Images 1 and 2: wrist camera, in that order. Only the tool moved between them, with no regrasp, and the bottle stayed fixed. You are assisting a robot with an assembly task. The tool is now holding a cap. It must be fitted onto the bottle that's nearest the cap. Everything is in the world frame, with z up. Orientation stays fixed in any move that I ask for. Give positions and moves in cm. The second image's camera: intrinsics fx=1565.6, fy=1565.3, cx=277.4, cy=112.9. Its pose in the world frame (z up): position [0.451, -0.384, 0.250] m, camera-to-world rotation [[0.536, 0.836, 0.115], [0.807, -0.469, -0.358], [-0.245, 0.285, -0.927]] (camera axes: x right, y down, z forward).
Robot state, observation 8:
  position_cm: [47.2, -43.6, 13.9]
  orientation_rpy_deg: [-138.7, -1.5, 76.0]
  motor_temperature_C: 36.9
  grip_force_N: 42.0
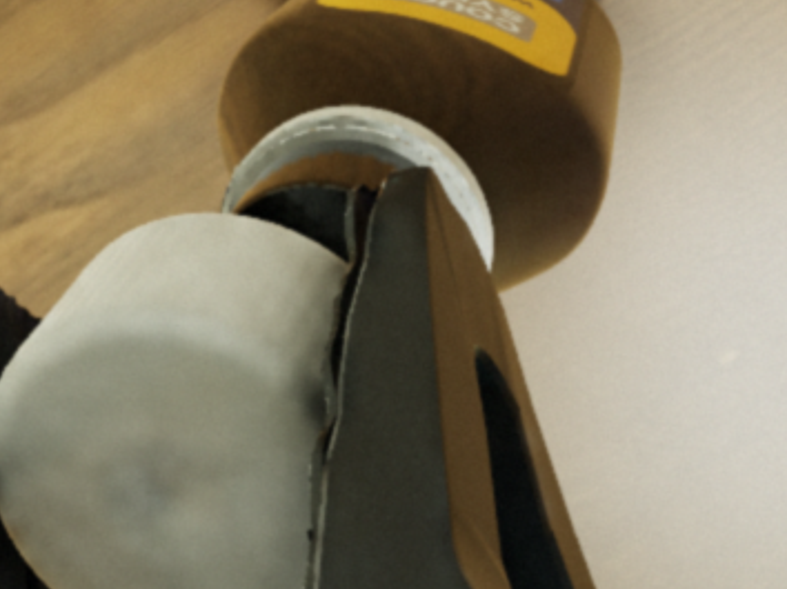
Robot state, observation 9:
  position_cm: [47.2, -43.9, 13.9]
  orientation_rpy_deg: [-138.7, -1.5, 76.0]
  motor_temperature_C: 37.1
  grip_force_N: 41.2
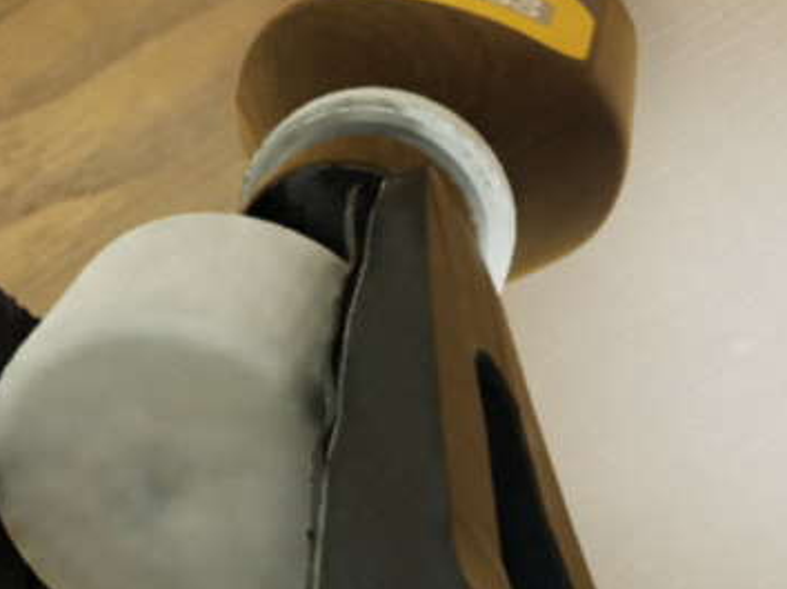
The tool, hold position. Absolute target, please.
[47.2, -43.9, 13.9]
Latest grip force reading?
41.2 N
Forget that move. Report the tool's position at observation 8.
[47.2, -43.6, 13.9]
